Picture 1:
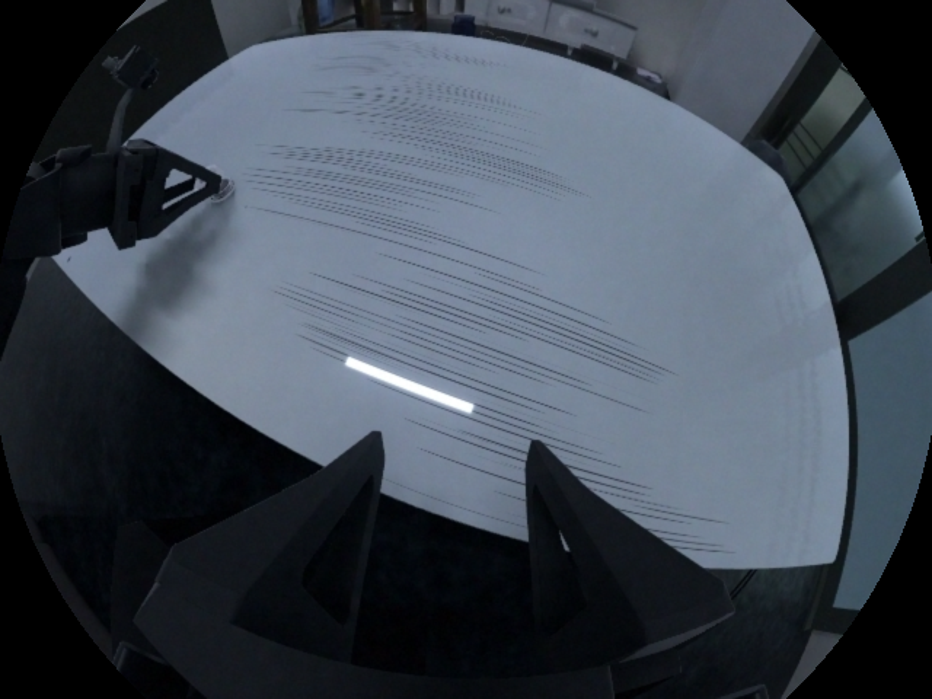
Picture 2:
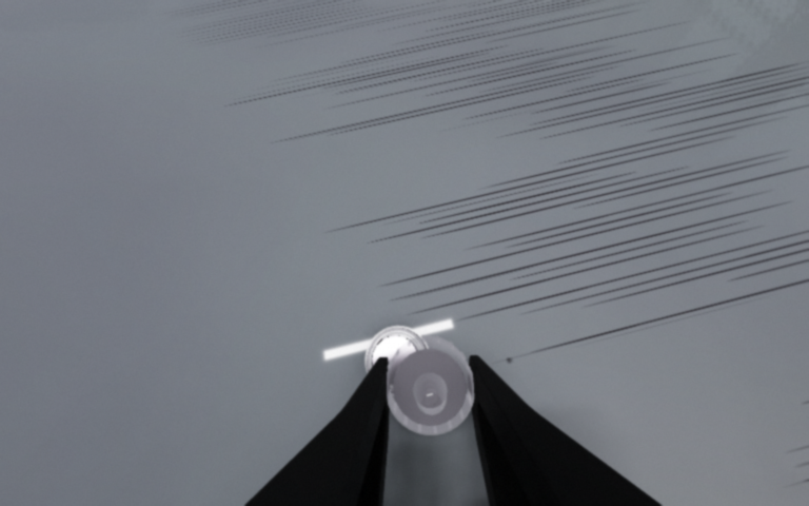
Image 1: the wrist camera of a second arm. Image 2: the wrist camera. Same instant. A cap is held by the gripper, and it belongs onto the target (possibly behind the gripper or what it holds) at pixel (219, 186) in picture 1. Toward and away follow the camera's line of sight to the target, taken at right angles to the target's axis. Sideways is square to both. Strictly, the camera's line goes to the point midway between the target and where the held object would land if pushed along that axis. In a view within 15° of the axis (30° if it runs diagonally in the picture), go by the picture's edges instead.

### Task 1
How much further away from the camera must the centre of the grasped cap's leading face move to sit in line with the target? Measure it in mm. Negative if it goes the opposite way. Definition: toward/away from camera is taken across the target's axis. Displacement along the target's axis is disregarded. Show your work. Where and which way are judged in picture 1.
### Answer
Leading end at (212, 184), target at (219, 186)
Gap along the axis ≈ 14.0 mm
Pushed straight on, it lands at (219, 194)
Its miss has a component of 6.8 px toward the camera
Scale that way ≈ 0.46 px/mm
Offset = 6.8 / 0.46 = 14.8 mm
=> 14.8
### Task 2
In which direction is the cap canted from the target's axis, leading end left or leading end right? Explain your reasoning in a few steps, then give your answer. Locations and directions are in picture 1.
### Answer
Leading end at (212, 184)
10 mm back along its center line: (205, 179)
If it were straight, that would be at (208, 176)
The difference has a component of 3.4 px left
At about 1.12 px/mm, that's 3.4 / 1.12 = 3.0 mm
Its back end leans asin(3.0 / 10) = 17° that way, so its leading end points right
=> right
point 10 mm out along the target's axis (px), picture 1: (215, 178)
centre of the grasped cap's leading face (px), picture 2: (428, 377)
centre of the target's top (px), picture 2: (394, 358)
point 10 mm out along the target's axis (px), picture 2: (392, 357)
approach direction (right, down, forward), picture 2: [0.06, 0.41, 0.91]
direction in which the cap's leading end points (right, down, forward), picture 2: [0.04, 0.10, 0.99]
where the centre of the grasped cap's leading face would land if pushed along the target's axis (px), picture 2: (427, 377)
